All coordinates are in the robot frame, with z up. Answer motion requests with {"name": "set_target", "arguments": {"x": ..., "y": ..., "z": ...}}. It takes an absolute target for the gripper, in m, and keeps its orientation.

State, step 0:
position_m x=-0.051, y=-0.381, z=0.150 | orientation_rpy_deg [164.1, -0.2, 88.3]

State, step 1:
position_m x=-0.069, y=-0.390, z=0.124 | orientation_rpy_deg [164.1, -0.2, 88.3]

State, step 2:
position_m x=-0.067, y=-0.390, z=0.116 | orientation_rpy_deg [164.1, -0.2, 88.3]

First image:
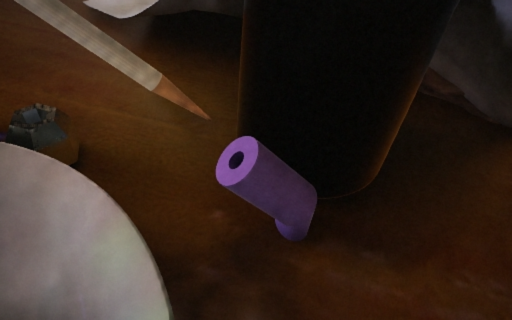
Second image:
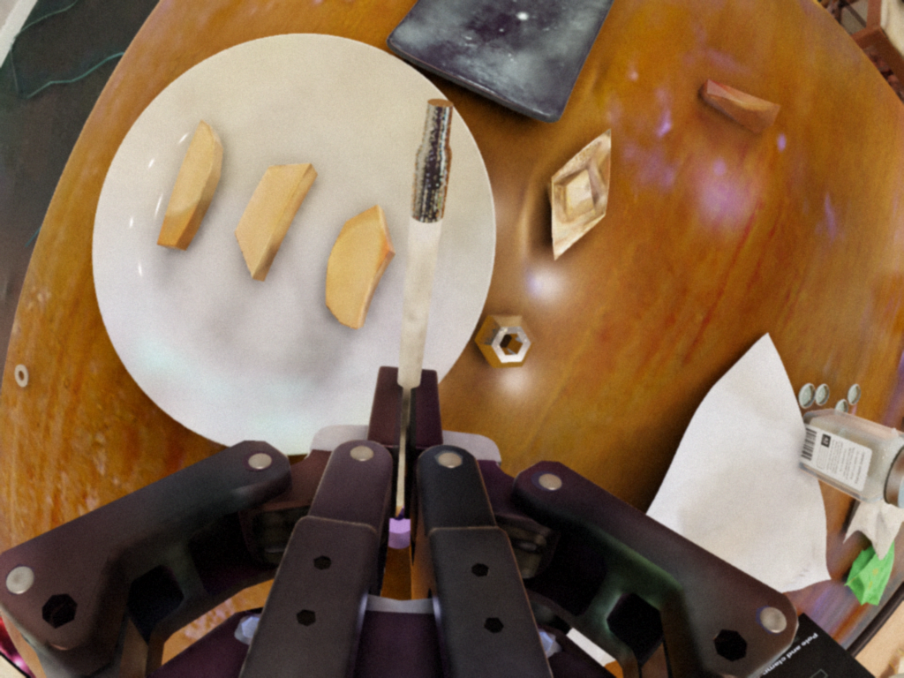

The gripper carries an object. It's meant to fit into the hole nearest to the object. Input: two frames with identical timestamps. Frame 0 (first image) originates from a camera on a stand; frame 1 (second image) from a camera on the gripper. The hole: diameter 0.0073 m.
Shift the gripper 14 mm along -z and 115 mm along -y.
{"name": "set_target", "arguments": {"x": -0.067, "y": -0.505, "z": 0.102}}
